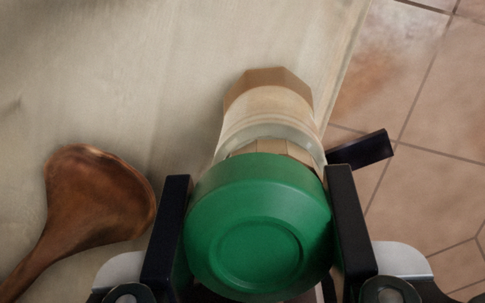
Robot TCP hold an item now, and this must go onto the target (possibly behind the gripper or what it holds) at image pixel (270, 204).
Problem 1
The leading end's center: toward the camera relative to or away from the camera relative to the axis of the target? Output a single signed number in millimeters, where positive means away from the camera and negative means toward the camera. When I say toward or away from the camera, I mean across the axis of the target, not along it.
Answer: -1.8
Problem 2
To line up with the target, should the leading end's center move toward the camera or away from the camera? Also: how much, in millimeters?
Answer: Away, 1.8 mm
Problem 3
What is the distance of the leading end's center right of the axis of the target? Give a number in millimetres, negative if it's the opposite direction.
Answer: -3.7
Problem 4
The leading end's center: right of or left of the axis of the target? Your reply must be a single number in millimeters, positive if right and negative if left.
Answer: -3.7
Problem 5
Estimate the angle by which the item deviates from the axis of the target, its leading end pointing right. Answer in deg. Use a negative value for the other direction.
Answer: -0.3
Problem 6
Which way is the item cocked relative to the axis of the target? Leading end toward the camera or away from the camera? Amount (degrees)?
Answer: Toward, 4.1 deg
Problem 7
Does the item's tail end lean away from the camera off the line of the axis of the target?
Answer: Yes
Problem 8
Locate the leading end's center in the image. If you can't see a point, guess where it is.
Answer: [258, 213]
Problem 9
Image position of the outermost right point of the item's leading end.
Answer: [329, 212]
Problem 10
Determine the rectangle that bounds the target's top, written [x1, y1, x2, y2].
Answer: [215, 153, 327, 250]
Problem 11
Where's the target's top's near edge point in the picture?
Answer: [270, 152]
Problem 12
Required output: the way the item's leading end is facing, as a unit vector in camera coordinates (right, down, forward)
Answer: [0.03, -0.46, 0.89]
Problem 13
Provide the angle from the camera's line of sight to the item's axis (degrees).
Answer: 35.8 deg
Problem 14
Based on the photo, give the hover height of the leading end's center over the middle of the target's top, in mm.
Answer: 8.0 mm
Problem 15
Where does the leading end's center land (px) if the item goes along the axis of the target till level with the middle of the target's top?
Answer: [259, 199]
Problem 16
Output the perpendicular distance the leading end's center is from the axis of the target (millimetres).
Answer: 4.1 mm
